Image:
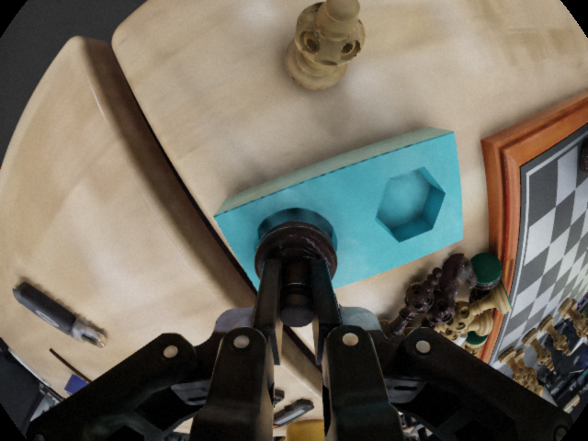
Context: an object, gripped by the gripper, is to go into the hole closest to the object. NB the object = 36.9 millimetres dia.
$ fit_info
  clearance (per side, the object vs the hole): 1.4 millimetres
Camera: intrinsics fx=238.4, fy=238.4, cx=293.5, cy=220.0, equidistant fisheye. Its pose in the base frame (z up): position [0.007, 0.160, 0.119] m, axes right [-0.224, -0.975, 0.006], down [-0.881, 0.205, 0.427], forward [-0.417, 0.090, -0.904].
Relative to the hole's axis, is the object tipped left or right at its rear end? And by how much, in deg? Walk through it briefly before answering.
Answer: Leading end at [295, 254]
30 mm back along its center line: [296, 300]
If it were straight, that would be at [296, 300]
The difference has a component of 0.3 px left
At about 2.78 px/mm, that's 0.3 / 2.78 = 0.1 mm
Its rear end leans asin(0.1 / 30) = 0° that way
So: 0 degrees
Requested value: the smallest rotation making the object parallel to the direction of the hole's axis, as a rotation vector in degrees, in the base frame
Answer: [0, 0, 0]
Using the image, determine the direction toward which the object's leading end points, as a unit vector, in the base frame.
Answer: [0.00, 0.00, -1.00]
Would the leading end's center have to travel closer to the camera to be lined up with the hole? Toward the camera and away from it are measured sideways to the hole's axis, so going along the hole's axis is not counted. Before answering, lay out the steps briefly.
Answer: Leading end at [295, 254], hole at [295, 247]
Gap along the axis ≈ 2.4 mm
Pushed straight in, it lands at [295, 252]
Its miss has a component of 4.4 px farther from the camera
Scale that way ≈ 1.8 px/mm
Offset = 4.4 / 1.8 = 2.4 mm
So: yes
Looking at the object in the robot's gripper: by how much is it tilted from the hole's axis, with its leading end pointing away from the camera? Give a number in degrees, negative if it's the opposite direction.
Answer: 0
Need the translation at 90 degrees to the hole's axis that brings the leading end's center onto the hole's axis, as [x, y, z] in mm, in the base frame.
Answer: [2.4, -0.6, 0.0]
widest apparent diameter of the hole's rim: 84 px
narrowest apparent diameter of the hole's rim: 72 px
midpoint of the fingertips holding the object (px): [296, 276]
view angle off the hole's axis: 32 degrees
